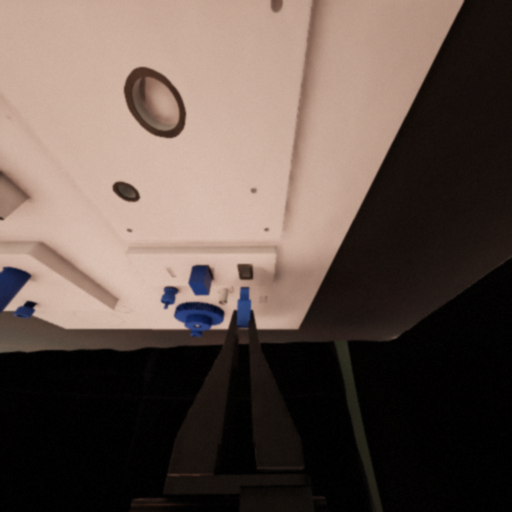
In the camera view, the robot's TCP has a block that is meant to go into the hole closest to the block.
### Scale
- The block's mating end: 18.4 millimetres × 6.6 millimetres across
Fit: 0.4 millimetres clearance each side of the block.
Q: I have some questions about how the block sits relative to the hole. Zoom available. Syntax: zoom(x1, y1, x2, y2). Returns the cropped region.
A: zoom(180, 230, 290, 340)
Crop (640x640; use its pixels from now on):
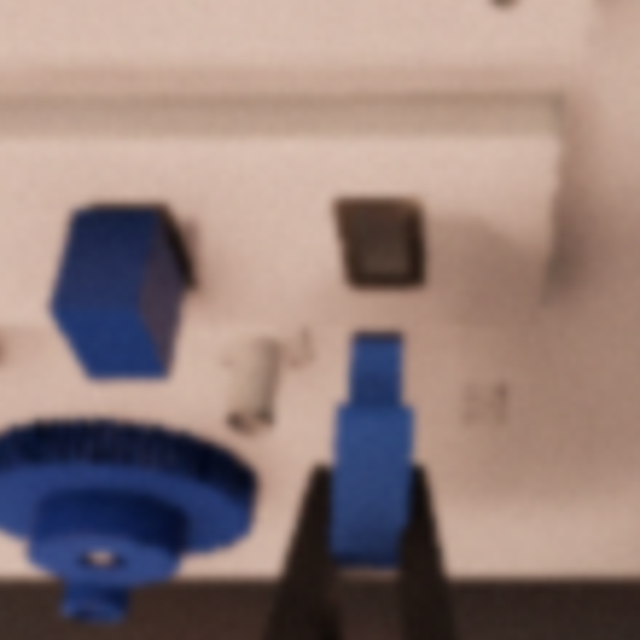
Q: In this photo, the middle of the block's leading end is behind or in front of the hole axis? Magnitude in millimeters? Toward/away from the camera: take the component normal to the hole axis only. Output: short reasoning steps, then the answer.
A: Leading end at (374, 355), hole at (382, 246)
Gap along the axis ≈ 21.0 mm
Pushed straight in, it lands at (380, 223)
Its miss has a component of 22.2 px toward the viewer
Scale that way ≈ 3.78 px/mm
Offset = 22.2 / 3.78 = 5.9 mm
=> in front, 5.9 mm
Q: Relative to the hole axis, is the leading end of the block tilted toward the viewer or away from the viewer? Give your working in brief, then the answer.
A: If it were straight, the block would be seen about 63° from end-on
It's seen about 71° from end-on
Its back end leans 71 - 63 = 8° away from the viewer, so its leading end points toward the viewer
=> toward
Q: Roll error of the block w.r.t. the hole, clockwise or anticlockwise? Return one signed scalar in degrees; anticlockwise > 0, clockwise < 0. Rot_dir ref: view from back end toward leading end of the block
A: -6
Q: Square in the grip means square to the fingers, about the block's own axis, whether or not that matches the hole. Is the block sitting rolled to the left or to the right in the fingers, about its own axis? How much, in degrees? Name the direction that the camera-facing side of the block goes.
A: right, 5°
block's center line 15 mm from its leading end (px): (370, 470)
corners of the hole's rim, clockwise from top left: (351, 208), (404, 208), (410, 280), (361, 280)
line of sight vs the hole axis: 57°
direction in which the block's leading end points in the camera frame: [0.01, -0.87, 0.49]
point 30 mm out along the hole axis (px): (373, 438)
